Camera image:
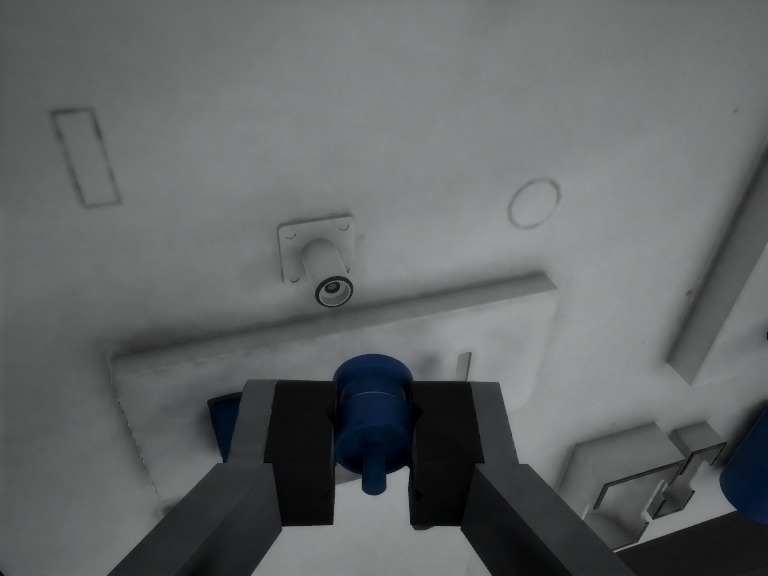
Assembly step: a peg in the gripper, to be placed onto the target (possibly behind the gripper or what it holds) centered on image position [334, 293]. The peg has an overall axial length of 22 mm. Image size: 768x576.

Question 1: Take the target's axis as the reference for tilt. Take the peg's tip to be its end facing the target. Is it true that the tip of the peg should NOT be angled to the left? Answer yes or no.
no

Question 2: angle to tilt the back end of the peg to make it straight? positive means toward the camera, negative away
-9°

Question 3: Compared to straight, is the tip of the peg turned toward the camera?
No

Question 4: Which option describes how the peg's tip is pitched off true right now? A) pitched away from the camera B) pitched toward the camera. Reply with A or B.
A
